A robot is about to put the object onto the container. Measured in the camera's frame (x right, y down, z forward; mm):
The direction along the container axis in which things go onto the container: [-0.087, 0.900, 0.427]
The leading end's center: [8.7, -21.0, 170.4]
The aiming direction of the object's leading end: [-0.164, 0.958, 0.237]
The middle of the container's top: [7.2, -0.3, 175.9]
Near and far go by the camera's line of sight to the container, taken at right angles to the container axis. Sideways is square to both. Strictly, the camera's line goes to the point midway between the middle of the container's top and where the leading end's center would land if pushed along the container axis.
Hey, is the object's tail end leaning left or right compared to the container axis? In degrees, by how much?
4 degrees right
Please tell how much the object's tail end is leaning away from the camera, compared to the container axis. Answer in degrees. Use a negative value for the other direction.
12
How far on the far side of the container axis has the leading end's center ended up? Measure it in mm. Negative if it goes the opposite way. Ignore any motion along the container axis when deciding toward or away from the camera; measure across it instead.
3.8
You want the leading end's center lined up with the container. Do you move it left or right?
Right
